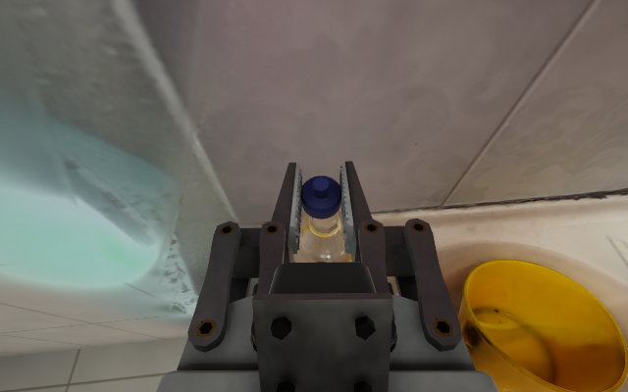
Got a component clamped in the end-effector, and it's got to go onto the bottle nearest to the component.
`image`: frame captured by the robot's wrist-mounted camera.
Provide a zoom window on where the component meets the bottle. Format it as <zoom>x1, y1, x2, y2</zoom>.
<zoom>270, 150, 370, 250</zoom>
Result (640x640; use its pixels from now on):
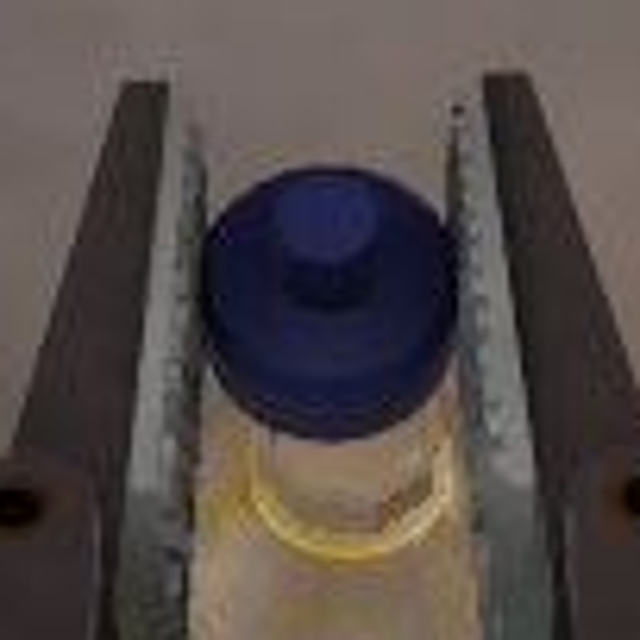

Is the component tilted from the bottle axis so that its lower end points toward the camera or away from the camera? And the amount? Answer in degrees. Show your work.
If it were straight, the component would be seen about 32° from end-on
It's seen about 26° from end-on
Its upper end leans 32 - 26 = 6° toward the camera, so its lower end points away from the camera
Answer: Away, 6°

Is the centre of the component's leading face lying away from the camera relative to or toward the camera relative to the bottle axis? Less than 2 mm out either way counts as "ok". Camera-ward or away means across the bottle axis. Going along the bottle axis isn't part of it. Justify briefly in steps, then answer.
Lower end at [329, 325], bottle at [350, 423]
Gap along the axis ≈ 14.8 mm
Pushed straight on, it lands at [329, 399]
Its miss has a component of 24.4 px away from the camera
Scale that way ≈ 8.37 px/mm
Offset = 24.4 / 8.37 = 2.9 mm
Answer: Away

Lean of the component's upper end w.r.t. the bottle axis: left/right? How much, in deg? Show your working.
Lower end at [329, 325]
20 mm back along its center line: [326, 227]
If it were straight, that would be at [329, 207]
The difference has a component of 2.9 px left
At about 11.3 px/mm, that's 2.9 / 11.3 = 0.3 mm
Its upper end leans asin(0.3 / 20) = 1° that way, so its lower end points right
Answer: Left, 1°

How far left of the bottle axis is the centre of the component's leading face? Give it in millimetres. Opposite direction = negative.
2.2
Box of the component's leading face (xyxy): [202, 214, 456, 443]
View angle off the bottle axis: 28°
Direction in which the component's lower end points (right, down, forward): [0.04, 0.45, 0.89]
